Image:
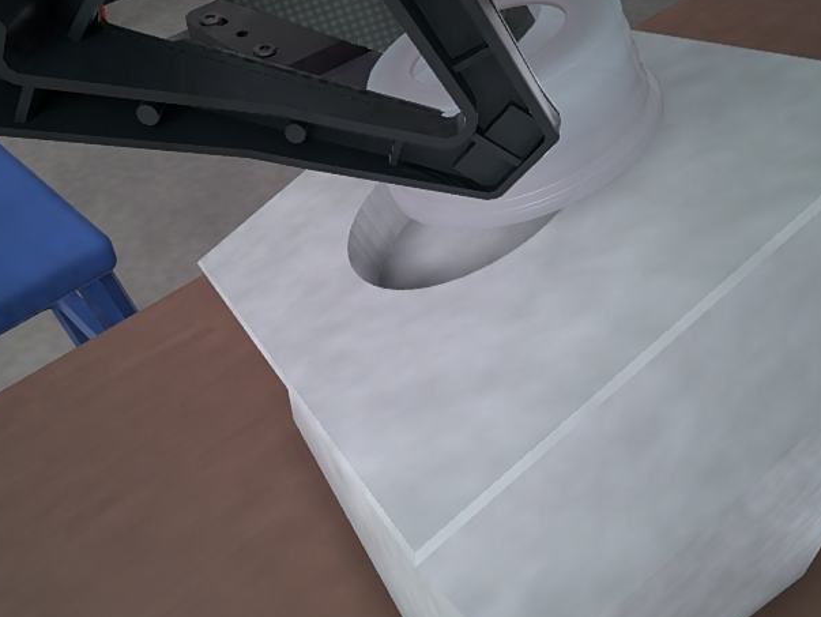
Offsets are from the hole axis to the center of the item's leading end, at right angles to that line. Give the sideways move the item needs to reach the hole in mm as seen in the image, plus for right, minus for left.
-11.7 mm

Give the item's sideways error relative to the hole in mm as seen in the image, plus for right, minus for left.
+11.7 mm

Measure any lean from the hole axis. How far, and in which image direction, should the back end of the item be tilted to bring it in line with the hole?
8° to the left

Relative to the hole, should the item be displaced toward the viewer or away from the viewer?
Away from the viewer

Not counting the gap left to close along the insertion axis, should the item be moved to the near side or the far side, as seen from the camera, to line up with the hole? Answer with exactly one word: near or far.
far
